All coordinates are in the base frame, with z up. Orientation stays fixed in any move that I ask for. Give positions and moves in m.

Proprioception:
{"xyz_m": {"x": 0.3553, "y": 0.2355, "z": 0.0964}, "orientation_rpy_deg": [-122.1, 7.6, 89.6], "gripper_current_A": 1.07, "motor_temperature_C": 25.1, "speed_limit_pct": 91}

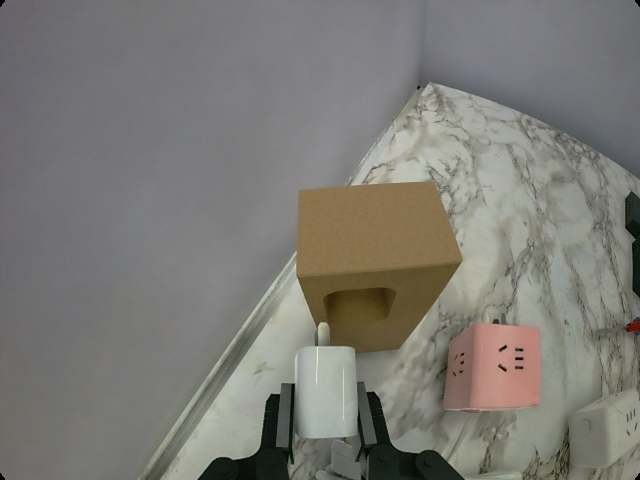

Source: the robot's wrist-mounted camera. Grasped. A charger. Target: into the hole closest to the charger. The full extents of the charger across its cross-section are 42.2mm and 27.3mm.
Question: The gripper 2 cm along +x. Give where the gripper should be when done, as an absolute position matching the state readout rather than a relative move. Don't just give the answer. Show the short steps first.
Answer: Now at {"x": 0.3553, "y": 0.2355, "z": 0.0964}
Move by {"x": 0.0200, "y": 0.0000, "z": 0.0000}
x: 0.3553 + 0.0200 = 0.3753
y: 0.2355 + 0.0000 = 0.2355
z: 0.0964 + 0.0000 = 0.0964
Answer: {"x": 0.3753, "y": 0.2355, "z": 0.0964}
